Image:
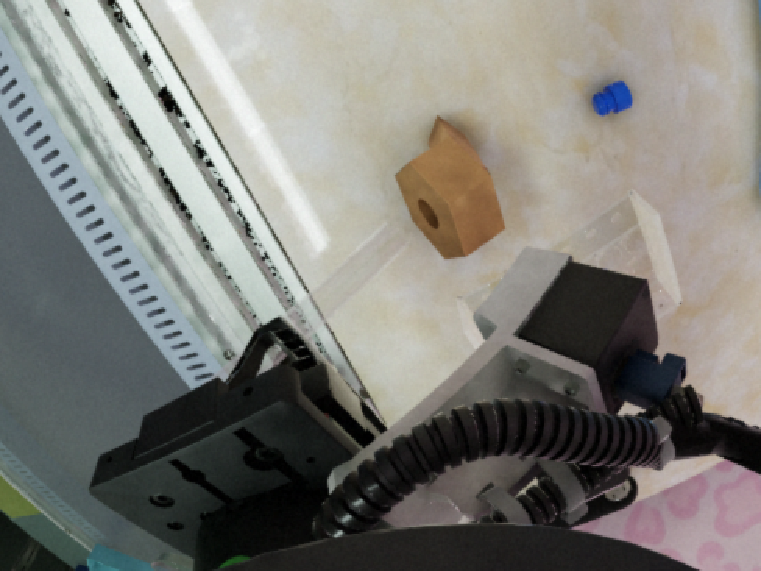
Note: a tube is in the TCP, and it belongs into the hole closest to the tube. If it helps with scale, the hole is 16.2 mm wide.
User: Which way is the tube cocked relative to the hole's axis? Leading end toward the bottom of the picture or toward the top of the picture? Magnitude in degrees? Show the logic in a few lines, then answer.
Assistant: Leading end at (396, 234)
50 mm back along its center line: (314, 310)
If it were straight, that would be at (301, 292)
The difference has a component of 21.8 px toward the bottom of the picture
At about 2.28 px/mm, that's 21.8 / 2.28 = 9.6 mm
Its tail end leans asin(9.6 / 50) = 11° that way, so its leading end points toward the top of the picture
=> up, 11°
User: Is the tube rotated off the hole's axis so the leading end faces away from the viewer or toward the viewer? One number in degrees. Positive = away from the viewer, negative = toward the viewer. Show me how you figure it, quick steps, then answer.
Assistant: If it were straight, the tube would be seen about 75° from end-on
It's seen about 75° from end-on
Its tail end leans 75 - 75 = 0°
=> 0
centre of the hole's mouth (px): (428, 213)
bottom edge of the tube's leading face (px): (407, 246)
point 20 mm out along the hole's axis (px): (393, 236)
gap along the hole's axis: 19.1 mm
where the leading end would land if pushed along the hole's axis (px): (430, 212)
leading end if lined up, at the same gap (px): (395, 235)
